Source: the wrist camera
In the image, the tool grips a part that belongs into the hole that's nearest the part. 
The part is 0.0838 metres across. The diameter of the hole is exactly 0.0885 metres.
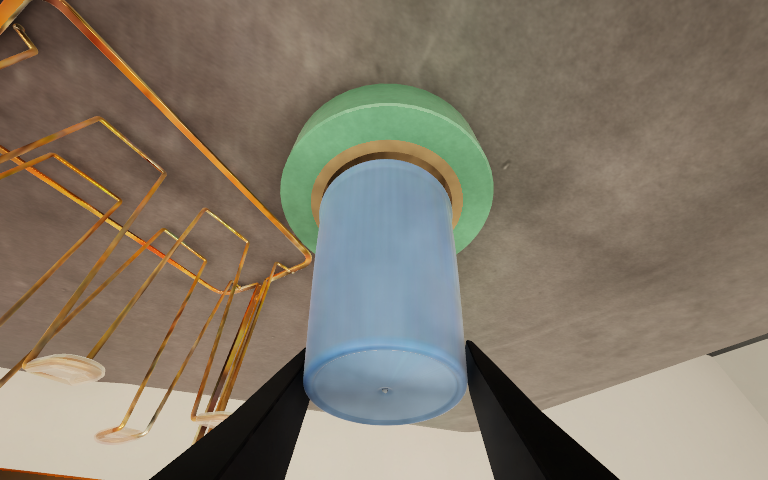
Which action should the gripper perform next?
Swing the part's tail end 8° away from the camera, pivoting on its leading end. Shift the part 4.0 mm away from the camera. Then push it straight in.
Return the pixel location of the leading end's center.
(385, 222)
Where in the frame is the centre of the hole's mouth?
(386, 211)
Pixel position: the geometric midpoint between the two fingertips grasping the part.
(385, 349)
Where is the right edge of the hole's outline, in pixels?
(451, 210)
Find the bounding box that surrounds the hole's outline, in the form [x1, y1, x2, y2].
[322, 151, 451, 255]
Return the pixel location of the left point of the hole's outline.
(322, 212)
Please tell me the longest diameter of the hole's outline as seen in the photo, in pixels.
130 px
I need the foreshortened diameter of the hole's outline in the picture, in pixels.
103 px
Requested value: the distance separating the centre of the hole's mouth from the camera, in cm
20.1 cm
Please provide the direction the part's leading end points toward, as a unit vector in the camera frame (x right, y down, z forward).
[0.01, -0.60, 0.80]
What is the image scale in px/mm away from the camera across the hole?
1.1
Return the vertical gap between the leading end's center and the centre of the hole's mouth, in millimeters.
15.9 mm
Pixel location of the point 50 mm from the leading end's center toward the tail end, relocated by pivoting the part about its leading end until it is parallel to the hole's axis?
(386, 285)
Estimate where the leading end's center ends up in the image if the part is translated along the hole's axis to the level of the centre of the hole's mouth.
(385, 206)
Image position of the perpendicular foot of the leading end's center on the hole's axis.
(387, 226)
